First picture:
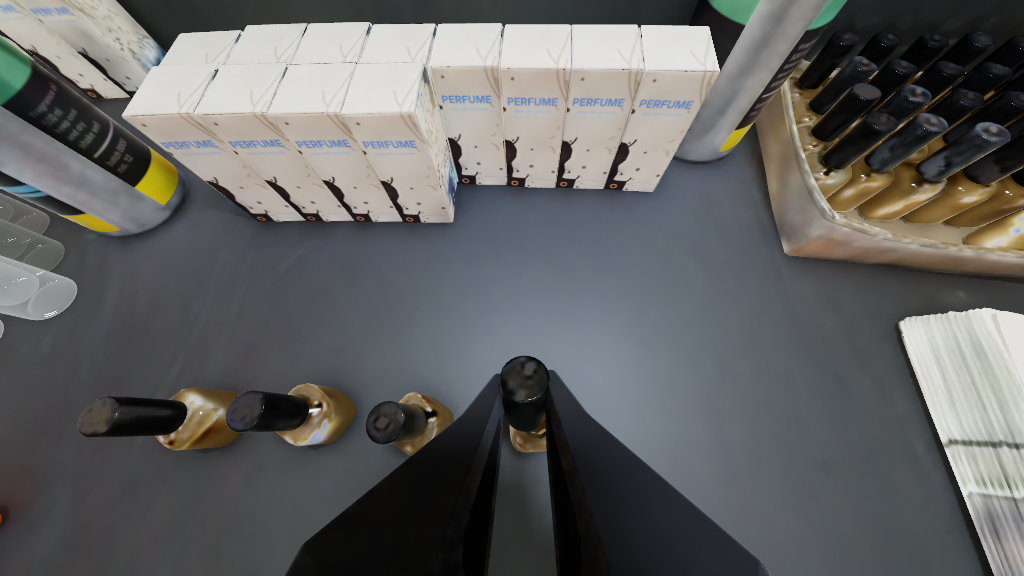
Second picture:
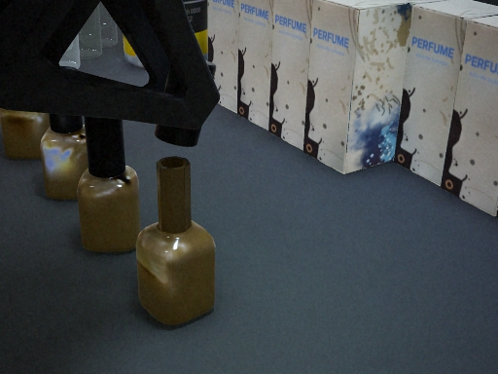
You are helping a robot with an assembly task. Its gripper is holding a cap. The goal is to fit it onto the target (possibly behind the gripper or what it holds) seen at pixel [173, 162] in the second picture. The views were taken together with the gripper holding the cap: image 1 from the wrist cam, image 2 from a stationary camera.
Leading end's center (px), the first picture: (524, 410)
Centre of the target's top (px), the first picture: (538, 422)
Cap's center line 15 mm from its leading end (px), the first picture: (524, 395)
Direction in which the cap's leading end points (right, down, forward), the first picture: [0.03, 0.64, 0.76]
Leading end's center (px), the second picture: (175, 140)
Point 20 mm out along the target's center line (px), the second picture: (171, 108)
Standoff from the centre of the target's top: 5.7 mm
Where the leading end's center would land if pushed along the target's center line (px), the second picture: (175, 155)
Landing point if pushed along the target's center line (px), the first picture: (524, 411)
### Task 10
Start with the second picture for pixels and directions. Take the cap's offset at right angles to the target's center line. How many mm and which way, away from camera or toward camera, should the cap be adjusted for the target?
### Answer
6.4 mm toward the camera.
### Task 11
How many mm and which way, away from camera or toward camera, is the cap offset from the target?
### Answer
6.4 mm away from the camera.
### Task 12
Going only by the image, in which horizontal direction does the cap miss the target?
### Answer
Rightward
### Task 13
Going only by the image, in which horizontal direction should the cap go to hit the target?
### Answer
Leftward
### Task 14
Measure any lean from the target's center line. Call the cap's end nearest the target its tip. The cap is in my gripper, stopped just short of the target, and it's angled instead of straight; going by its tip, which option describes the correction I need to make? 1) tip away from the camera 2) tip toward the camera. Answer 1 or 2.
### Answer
1
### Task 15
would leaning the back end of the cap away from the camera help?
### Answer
no
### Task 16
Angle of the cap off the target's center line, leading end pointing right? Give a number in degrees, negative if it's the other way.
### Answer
-15
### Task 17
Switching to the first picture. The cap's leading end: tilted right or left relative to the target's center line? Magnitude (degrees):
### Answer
0 deg
